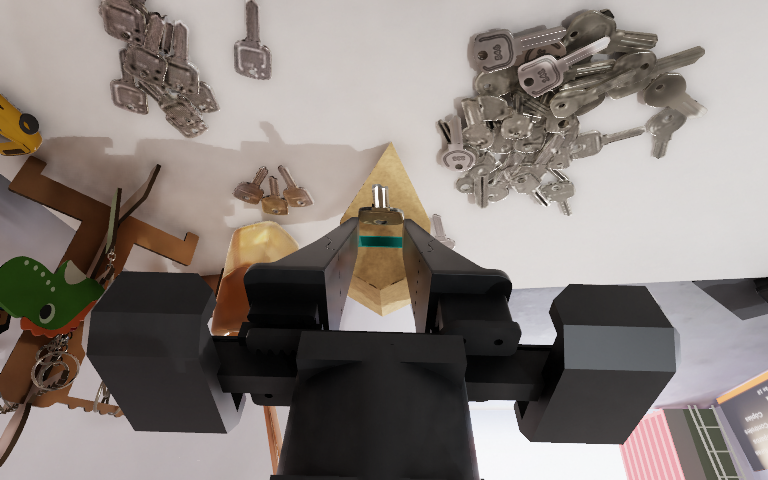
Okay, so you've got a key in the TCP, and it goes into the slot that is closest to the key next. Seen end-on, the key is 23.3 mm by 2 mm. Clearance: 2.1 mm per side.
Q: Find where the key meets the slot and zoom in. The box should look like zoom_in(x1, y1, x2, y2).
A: zoom_in(300, 120, 470, 290)
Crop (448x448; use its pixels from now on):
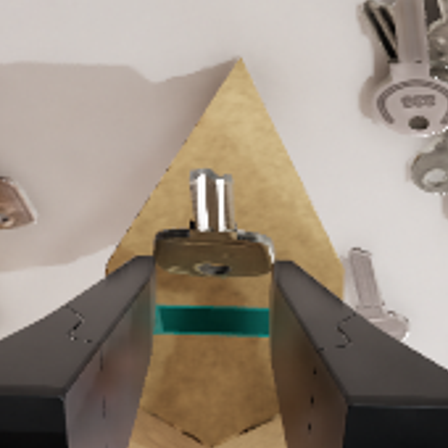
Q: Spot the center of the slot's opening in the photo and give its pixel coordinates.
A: (220, 320)
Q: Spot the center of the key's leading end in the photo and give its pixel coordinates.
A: (215, 273)
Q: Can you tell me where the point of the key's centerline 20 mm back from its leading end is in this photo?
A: (212, 236)
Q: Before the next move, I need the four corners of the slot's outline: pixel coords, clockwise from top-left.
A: (157, 307), (284, 310), (283, 334), (154, 330)
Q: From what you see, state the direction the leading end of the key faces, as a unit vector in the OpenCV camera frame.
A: [0.02, 0.31, 0.95]
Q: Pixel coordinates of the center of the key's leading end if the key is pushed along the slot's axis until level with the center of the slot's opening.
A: (219, 329)
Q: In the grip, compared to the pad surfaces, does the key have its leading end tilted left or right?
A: Right
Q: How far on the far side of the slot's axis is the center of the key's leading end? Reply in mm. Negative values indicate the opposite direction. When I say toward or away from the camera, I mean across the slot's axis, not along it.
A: -2.1
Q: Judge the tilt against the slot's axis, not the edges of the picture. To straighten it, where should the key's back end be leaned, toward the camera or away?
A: It should be leaned away from the camera.
